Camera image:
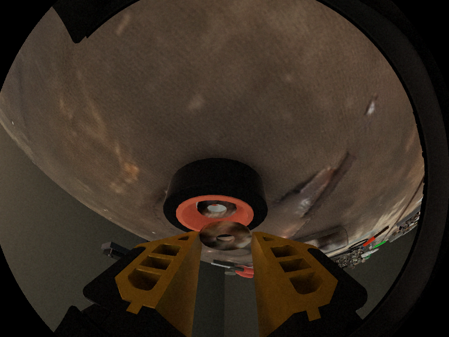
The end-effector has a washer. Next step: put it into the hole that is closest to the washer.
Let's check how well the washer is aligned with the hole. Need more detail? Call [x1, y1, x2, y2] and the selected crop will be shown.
[170, 120, 320, 270]
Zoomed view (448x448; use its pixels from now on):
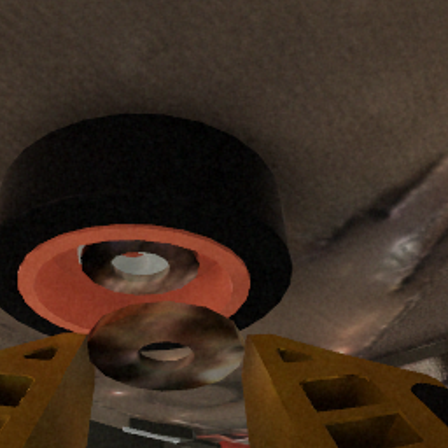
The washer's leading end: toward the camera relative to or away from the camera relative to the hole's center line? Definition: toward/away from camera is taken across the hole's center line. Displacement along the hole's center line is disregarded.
toward
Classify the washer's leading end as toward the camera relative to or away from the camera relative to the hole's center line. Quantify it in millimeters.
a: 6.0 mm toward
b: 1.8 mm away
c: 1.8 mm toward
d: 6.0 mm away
a
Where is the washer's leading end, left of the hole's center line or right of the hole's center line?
right
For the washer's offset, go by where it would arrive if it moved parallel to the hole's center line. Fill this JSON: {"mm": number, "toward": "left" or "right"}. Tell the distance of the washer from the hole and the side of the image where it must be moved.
{"mm": 7.2, "toward": "left"}
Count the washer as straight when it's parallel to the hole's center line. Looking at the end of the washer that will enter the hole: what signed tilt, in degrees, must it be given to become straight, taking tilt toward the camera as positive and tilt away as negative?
10.7°
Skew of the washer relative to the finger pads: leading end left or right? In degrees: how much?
Can't tell exactly from this view: probably between 16.0 deg left and 18.0 deg right. A closer look or another angle would help.
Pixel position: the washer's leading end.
[165, 346]
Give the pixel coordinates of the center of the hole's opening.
[131, 296]
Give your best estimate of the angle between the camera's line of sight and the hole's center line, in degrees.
62.5 deg
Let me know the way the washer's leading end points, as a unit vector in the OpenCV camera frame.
[0.01, -0.56, 0.83]
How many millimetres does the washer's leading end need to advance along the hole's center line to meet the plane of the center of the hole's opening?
14.1 mm
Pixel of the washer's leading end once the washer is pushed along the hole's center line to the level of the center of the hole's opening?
[166, 284]
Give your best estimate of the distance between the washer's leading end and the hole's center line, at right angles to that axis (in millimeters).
9.4 mm
